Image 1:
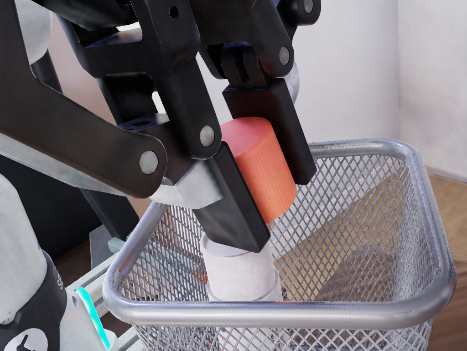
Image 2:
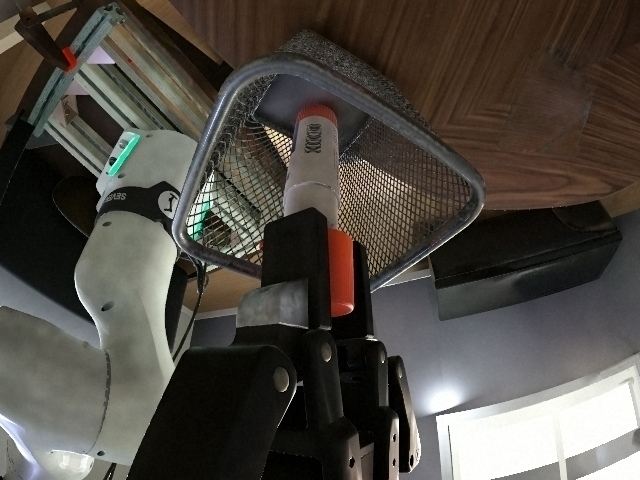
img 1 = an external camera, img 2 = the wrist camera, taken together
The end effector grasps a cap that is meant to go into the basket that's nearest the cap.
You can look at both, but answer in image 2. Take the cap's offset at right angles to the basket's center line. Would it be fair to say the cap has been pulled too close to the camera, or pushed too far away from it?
pushed
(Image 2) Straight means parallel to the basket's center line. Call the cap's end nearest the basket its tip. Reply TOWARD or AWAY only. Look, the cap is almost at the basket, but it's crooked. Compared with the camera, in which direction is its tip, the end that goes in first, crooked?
TOWARD
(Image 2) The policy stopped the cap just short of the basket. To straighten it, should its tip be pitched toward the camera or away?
Its tip should be pitched away from the camera.
